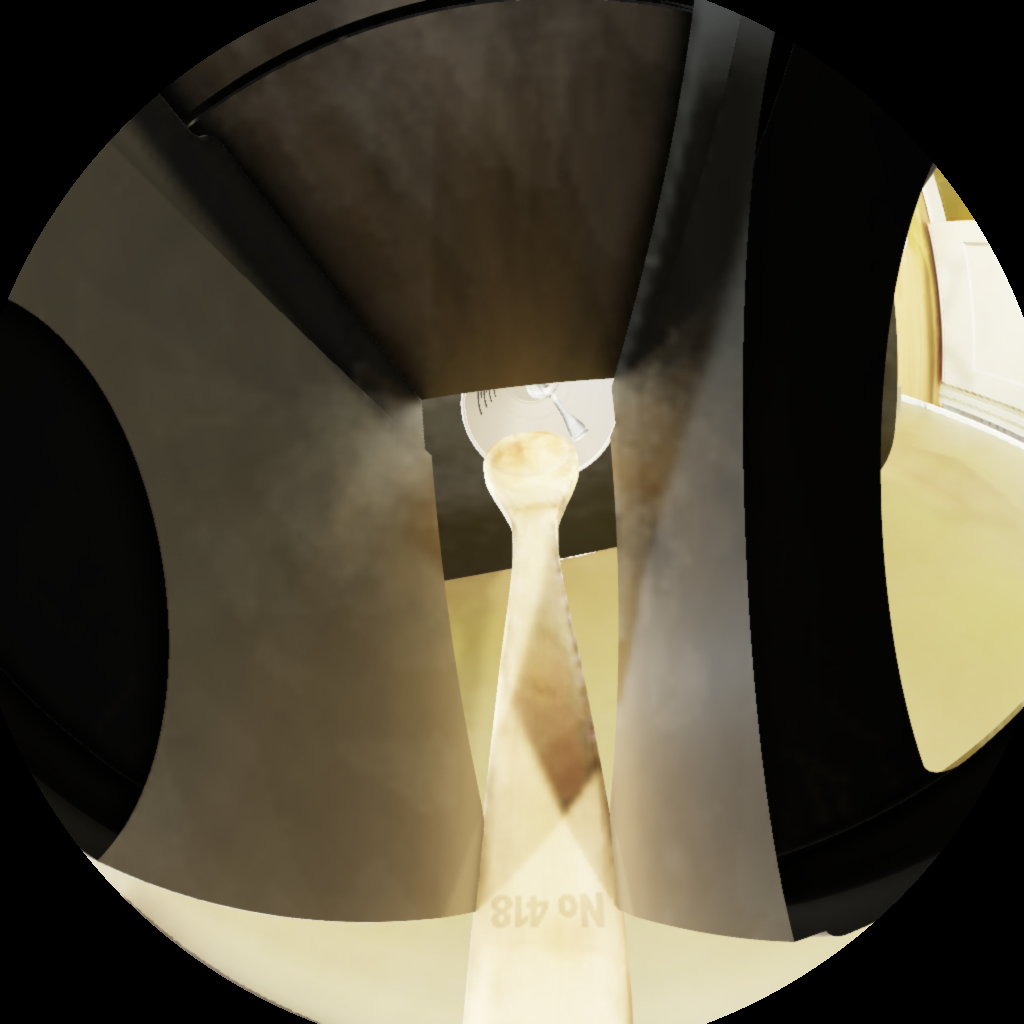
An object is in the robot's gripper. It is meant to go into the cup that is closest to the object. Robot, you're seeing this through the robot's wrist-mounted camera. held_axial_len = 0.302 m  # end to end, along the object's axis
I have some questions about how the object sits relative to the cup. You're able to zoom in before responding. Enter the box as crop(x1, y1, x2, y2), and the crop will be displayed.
crop(390, 250, 710, 570)
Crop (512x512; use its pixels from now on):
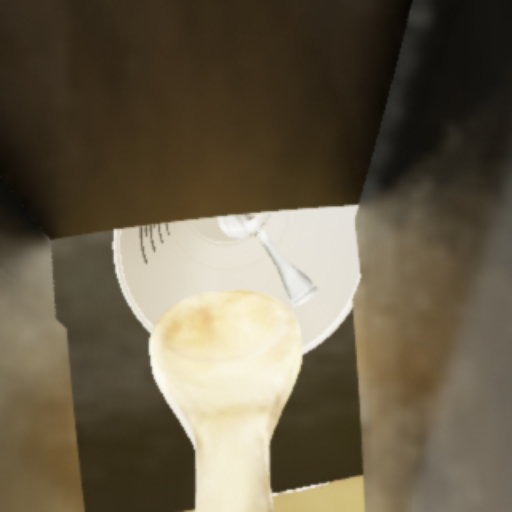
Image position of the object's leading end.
(221,298)
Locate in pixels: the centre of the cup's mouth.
(243,249)
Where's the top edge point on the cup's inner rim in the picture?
(245,124)
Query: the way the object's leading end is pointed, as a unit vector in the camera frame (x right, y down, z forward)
[0.02, -0.46, 0.89]
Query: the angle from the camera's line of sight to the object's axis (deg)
16
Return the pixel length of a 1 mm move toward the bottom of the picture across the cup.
2.6
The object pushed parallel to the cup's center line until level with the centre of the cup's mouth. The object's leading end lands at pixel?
(220,292)
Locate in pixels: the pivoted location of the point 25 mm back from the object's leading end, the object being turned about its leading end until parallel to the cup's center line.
(223,316)
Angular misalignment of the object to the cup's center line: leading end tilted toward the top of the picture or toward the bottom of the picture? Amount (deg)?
2° up
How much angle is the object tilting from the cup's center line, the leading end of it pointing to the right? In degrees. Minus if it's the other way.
1
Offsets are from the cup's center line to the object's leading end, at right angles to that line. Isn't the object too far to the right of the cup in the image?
No
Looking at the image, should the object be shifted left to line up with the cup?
No
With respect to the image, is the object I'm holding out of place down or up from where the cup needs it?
down
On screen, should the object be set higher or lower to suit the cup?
higher
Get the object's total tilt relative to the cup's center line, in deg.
2
